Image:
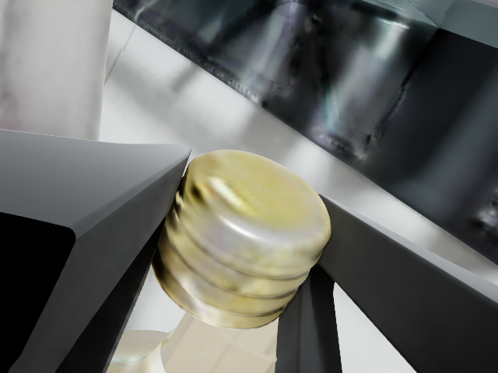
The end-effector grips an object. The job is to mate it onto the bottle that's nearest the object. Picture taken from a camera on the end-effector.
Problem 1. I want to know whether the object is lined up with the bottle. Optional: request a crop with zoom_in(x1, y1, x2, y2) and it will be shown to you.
zoom_in(30, 93, 310, 373)
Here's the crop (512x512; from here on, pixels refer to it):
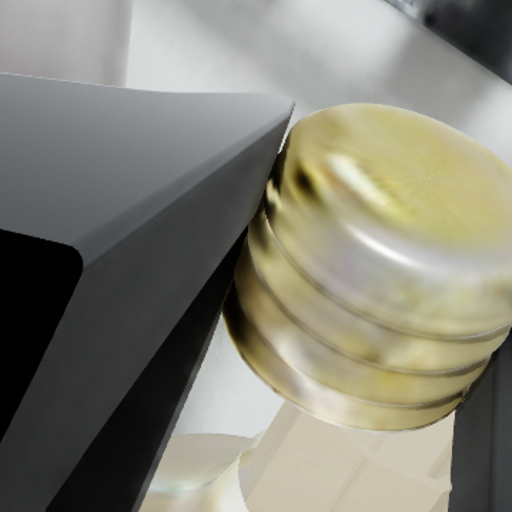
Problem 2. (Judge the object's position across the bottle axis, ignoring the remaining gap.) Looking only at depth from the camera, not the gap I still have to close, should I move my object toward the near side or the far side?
Toward the far side.
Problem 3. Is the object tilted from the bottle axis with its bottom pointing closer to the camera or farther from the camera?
Farther
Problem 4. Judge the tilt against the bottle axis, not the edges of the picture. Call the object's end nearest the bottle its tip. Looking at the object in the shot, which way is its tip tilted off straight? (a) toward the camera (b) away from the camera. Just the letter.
b
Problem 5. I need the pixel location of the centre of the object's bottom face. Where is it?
[352, 319]
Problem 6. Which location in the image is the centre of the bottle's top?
[397, 411]
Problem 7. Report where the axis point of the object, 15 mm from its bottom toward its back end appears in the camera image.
[411, 203]
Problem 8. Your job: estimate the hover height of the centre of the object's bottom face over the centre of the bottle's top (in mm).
6.9 mm
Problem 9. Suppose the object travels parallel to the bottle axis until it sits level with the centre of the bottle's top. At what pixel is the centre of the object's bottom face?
[318, 373]
